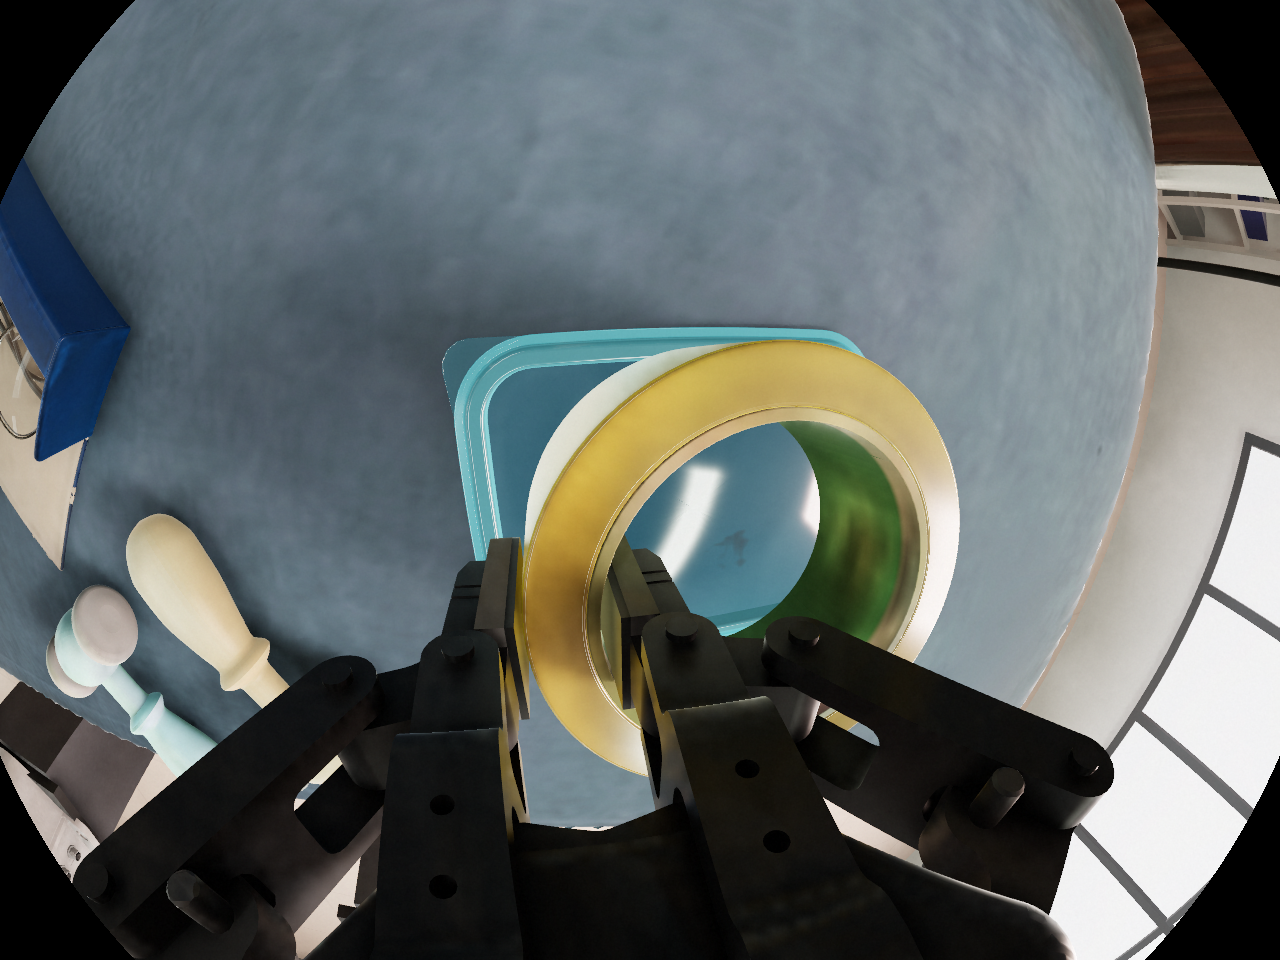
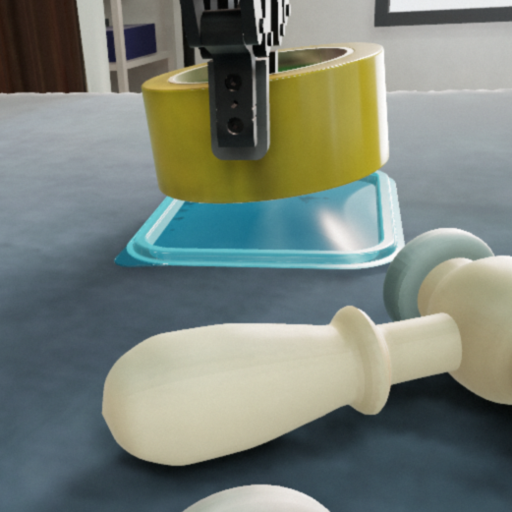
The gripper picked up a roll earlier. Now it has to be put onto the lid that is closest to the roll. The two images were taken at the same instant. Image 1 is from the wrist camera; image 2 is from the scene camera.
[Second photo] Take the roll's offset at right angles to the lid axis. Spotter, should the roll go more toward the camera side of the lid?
No
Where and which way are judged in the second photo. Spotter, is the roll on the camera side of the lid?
Yes
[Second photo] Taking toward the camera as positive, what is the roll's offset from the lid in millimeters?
1.2 mm
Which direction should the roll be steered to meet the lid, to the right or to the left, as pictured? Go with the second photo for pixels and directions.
It should be steered to the right.
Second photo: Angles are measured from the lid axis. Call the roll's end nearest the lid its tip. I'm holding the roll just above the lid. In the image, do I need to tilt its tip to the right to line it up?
No
